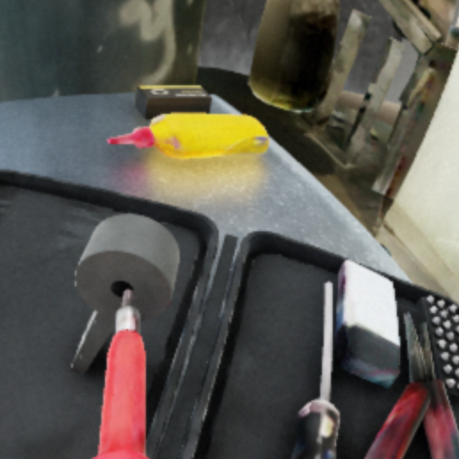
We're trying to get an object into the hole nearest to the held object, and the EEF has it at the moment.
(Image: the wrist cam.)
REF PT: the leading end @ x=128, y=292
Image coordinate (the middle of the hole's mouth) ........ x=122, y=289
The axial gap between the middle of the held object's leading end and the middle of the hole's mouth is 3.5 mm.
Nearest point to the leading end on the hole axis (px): x=119, y=297
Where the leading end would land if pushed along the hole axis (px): x=131, y=284
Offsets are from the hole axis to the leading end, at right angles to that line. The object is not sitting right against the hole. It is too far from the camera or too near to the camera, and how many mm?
Too near to the camera, by 3.3 mm.
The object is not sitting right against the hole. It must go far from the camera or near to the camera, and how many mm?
Far from the camera, by 3.3 mm.
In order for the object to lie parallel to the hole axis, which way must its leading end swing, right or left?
Right
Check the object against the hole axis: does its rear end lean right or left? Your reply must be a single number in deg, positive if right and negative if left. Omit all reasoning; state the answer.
11
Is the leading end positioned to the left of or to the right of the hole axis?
Right
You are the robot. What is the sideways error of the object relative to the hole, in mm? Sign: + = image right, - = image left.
+2.3 mm
